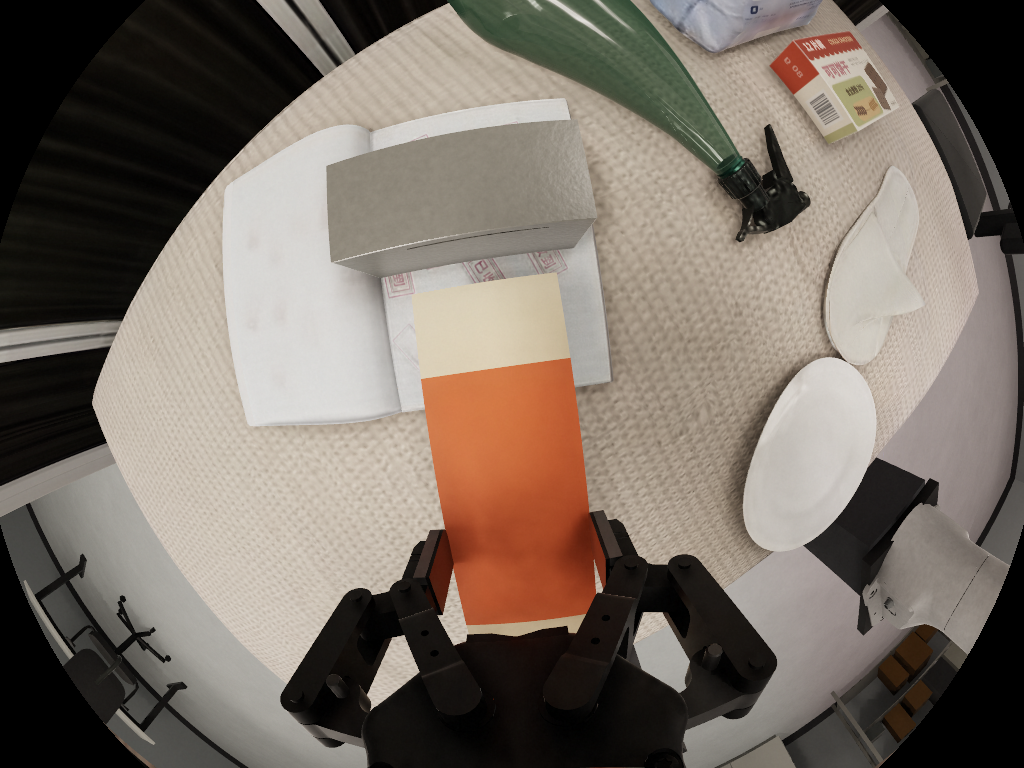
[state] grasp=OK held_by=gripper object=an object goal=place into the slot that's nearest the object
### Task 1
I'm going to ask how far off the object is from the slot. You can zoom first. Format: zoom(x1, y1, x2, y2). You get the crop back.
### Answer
zoom(190, 188, 770, 768)
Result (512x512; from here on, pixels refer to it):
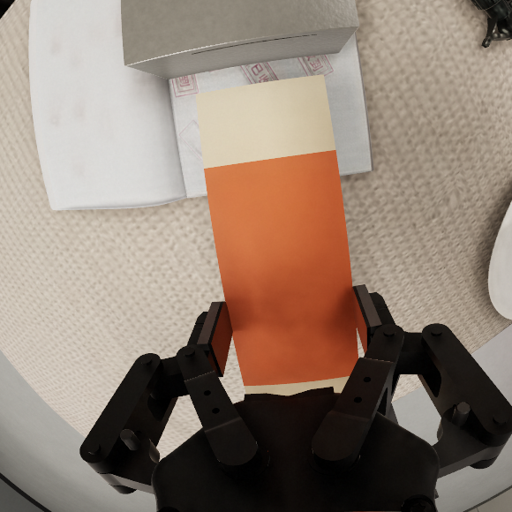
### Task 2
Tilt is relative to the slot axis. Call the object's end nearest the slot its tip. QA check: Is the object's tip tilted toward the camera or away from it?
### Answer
The tip is tilted 10° away from the camera.
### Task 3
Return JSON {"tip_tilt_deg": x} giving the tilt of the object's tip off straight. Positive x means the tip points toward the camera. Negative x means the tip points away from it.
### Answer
{"tip_tilt_deg": -10}
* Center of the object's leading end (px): [258, 83]
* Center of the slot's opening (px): [252, 42]
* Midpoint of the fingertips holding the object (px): [290, 309]
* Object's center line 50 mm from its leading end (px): [271, 179]
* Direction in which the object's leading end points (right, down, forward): [-0.14, -0.99, 0.01]
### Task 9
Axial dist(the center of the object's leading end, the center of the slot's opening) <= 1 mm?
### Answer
No
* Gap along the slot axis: 23.4 mm
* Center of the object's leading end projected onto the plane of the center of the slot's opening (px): [252, 40]
